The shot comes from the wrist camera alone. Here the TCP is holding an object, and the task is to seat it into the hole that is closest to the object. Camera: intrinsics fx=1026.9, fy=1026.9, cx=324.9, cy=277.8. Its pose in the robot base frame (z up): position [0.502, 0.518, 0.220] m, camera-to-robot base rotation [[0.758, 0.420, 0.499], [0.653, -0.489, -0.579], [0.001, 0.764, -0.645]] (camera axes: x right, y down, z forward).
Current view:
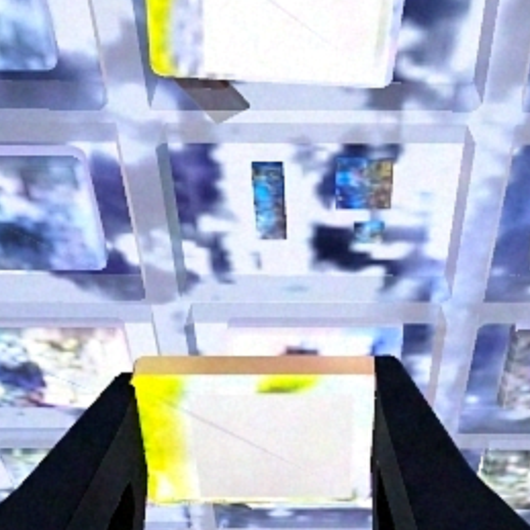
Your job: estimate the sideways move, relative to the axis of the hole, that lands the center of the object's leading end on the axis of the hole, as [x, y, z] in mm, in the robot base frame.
[3.5, 7.7, 0.0]
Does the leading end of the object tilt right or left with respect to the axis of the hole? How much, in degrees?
0.3° left
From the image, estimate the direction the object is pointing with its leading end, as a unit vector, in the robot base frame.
[0.10, -0.13, -0.99]
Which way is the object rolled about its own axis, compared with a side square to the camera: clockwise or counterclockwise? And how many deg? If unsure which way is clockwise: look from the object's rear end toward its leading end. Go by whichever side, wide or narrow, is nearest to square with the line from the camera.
3.6° counterclockwise
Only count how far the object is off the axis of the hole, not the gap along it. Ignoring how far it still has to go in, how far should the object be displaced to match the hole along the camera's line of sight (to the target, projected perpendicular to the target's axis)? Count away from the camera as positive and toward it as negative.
-3.9 mm
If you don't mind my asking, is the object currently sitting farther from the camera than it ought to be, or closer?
farther
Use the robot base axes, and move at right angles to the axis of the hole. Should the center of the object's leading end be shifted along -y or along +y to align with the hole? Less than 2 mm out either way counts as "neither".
+y
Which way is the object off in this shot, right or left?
It's off to the left.
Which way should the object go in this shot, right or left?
It should go right.
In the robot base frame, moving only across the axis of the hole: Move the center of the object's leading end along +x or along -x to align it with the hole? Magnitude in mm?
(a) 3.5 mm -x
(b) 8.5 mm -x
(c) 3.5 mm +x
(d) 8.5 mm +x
c
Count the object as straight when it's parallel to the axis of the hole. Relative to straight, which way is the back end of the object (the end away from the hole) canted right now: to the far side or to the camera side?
Camera side
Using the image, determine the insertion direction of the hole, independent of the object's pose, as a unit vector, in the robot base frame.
[0.00, 0.00, -1.00]
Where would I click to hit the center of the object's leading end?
(259, 418)
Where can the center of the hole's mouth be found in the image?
(315, 229)
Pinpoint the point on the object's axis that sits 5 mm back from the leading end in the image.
(258, 445)
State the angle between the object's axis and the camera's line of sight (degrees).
48.3
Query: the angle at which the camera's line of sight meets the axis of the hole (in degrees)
47.1
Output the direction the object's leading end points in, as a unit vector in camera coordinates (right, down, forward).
[-0.01, -0.65, 0.76]
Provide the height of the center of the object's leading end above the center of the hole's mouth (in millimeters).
32.7
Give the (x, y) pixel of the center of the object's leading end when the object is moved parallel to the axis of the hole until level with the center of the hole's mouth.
(267, 244)
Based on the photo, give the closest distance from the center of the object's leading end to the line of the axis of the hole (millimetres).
8.5
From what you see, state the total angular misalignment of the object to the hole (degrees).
9.4
